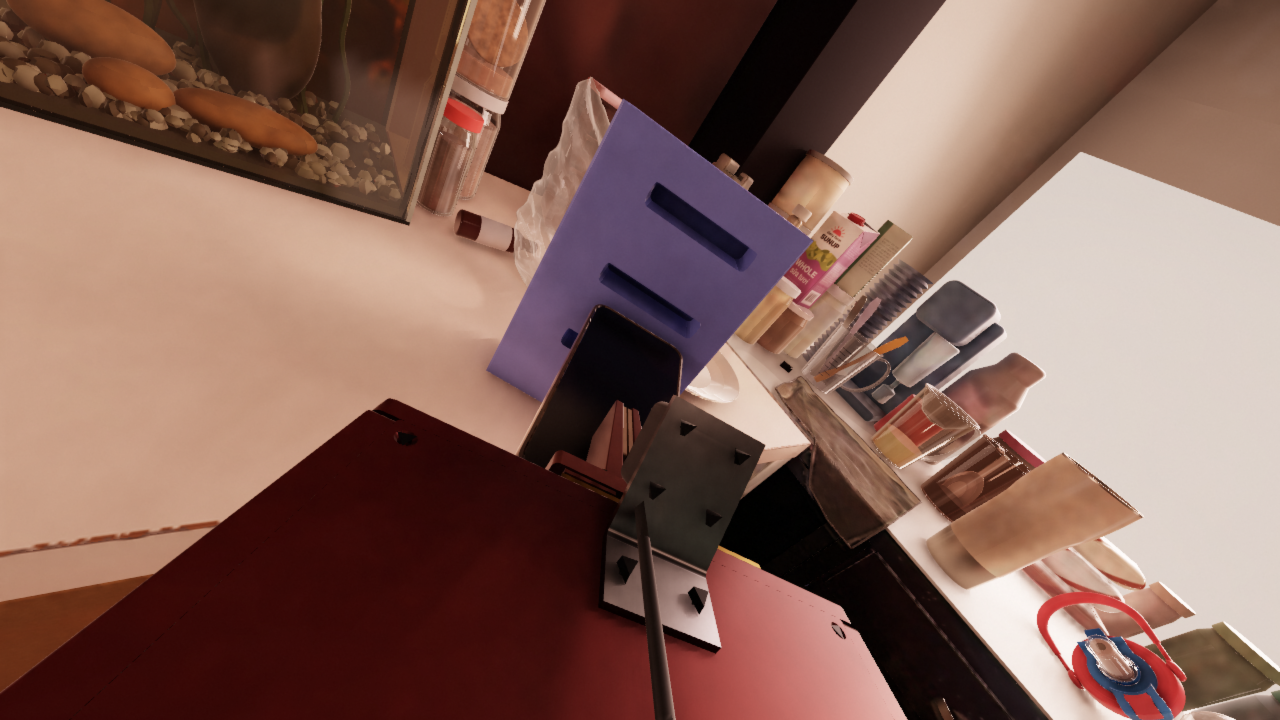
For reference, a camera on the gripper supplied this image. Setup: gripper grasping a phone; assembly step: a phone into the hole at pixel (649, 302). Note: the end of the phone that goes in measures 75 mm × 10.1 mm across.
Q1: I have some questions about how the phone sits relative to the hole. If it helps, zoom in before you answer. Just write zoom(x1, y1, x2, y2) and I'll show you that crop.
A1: zoom(550, 200, 750, 400)
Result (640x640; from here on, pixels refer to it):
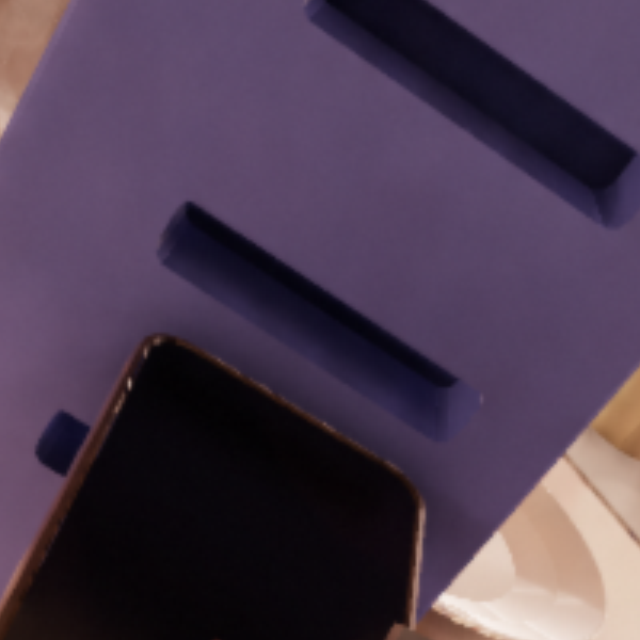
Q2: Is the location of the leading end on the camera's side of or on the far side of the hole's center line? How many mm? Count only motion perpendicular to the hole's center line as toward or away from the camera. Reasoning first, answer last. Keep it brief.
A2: Leading end at (284,416), hole at (319,327)
Gap along the axis ≈ 4.0 mm
Pushed straight in, it lands at (286,409)
Its miss has a component of 88.6 px away from the camera
Scale that way ≈ 4.06 px/mm
Offset = 88.6 / 4.06 = 21.8 mm
Answer: Far side, 21.8 mm
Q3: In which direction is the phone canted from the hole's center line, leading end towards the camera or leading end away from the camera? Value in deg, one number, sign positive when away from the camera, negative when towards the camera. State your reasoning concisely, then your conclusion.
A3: Leading end at (284,416)
50 mm back along its center line: (248,542)
If it were straight, that would be at (250,520)
The difference has a component of 22.8 px away from the camera
At about 4.39 px/mm, that's 22.8 / 4.39 = 5.2 mm
Its tail end leans asin(5.2 / 50) = 6° that way, so its leading end points towards the camera
Answer: -6
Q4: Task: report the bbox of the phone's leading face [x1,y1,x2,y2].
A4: [159, 335, 405, 493]
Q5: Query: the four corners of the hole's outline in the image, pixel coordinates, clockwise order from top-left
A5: (184,196), (487,397), (446,449), (148,255)
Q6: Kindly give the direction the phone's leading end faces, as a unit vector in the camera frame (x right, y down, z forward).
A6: [0.14, -0.56, 0.82]
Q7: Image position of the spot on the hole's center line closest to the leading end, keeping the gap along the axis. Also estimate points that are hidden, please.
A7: (317,333)
